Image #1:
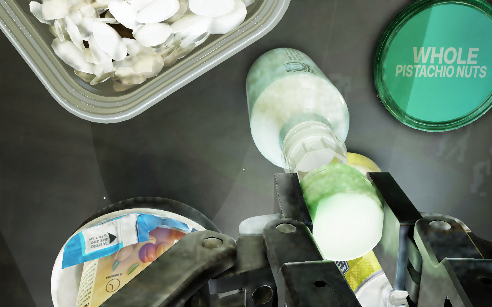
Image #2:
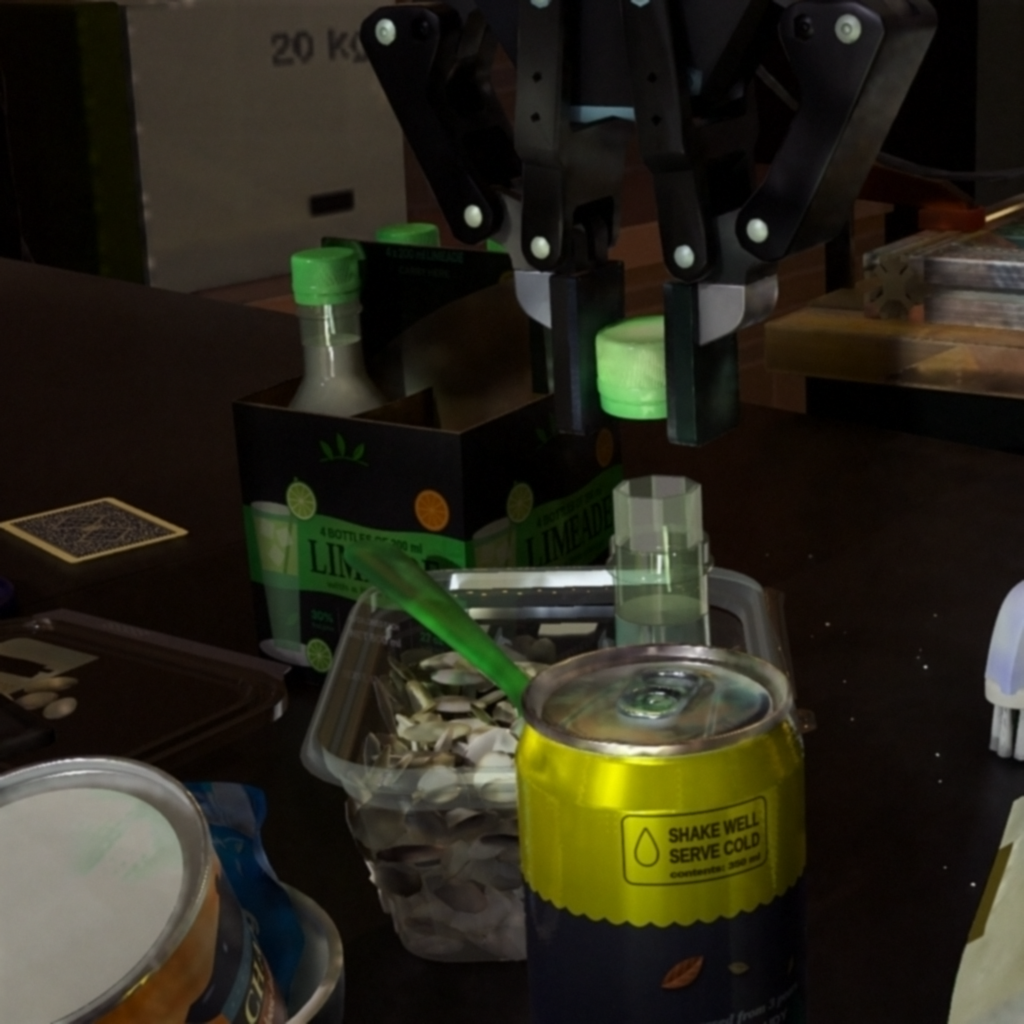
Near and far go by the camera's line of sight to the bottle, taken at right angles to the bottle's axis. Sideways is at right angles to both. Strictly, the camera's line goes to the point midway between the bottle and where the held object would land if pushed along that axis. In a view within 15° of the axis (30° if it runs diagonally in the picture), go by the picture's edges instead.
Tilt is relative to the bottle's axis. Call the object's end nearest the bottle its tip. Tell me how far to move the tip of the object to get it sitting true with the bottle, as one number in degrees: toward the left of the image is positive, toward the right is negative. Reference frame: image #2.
2°
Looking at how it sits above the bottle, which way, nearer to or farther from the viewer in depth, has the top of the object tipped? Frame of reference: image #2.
Toward the viewer
